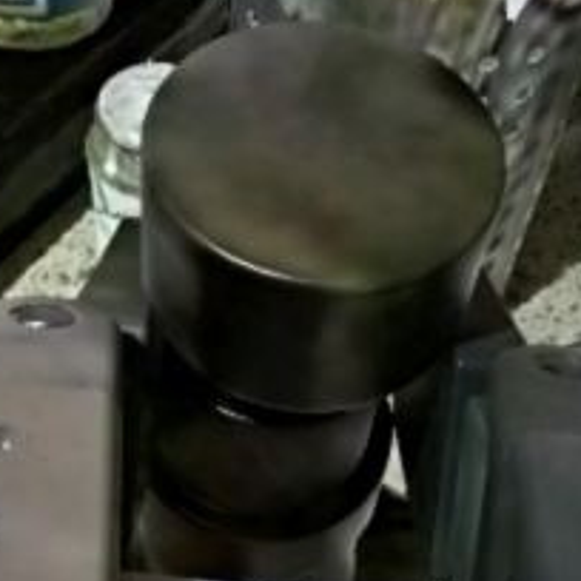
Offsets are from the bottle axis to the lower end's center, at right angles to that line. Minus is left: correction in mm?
-2.2 mm
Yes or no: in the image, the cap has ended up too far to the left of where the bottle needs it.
No
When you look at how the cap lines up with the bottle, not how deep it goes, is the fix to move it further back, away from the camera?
Yes
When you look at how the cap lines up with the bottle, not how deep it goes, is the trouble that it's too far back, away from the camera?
No
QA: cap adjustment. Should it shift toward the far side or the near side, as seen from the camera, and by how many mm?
Far side, 2.7 mm
